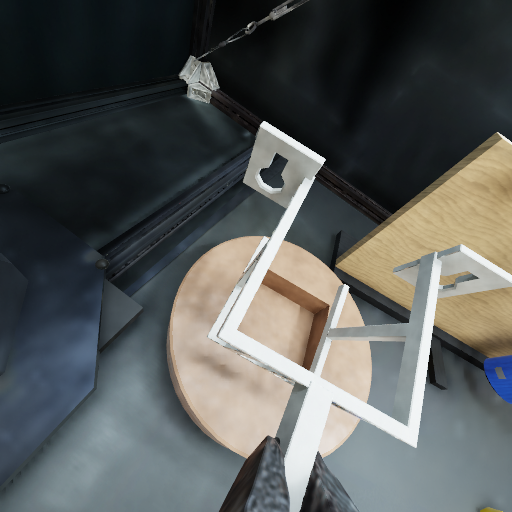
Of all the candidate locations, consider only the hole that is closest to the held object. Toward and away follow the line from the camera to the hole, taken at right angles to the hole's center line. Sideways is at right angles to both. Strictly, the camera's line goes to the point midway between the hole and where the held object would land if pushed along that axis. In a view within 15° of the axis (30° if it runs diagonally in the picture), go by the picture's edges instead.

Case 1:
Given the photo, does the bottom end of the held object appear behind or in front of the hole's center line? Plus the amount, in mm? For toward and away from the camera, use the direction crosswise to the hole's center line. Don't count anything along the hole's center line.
in front, 18 mm
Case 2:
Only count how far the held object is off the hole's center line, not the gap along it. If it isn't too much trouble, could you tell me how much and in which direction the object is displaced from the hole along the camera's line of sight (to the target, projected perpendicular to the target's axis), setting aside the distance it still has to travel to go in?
18 mm toward the camera
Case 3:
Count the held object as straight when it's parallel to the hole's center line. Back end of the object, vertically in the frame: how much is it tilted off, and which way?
7°, down
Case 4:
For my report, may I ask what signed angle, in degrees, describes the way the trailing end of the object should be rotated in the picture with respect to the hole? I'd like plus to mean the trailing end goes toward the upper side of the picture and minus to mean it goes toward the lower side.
+7°
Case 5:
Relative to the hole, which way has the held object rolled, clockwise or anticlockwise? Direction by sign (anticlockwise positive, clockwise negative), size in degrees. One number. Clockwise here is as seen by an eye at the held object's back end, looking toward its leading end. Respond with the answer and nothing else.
0
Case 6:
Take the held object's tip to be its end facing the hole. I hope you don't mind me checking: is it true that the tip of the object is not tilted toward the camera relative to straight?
Yes
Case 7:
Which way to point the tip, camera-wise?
Toward the camera.
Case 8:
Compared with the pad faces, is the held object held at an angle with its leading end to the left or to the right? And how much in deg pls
0°
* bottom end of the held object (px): (282, 310)
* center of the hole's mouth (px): (283, 322)
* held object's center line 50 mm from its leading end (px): (322, 297)
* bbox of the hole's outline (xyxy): [221, 264, 329, 396]
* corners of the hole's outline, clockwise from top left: (260, 264), (329, 305), (313, 396), (221, 346)
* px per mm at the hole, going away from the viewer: 1.1
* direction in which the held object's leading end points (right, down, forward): [-0.25, 0.33, 0.91]
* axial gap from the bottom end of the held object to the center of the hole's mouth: 34 mm
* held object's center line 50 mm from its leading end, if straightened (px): (330, 274)
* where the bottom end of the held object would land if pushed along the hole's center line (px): (262, 325)
